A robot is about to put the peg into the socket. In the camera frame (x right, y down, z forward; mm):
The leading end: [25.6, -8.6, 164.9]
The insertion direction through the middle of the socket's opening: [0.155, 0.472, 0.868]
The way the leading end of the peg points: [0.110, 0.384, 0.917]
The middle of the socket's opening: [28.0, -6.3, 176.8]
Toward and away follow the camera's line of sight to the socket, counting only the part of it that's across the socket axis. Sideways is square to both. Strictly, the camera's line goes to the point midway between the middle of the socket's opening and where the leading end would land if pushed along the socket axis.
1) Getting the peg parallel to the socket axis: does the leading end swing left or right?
right
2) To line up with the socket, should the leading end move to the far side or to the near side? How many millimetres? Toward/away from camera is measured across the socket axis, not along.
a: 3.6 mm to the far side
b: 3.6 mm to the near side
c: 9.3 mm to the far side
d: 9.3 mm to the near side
a
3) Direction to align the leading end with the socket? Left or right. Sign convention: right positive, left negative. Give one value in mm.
0.4
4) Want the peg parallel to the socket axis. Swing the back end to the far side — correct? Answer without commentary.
yes
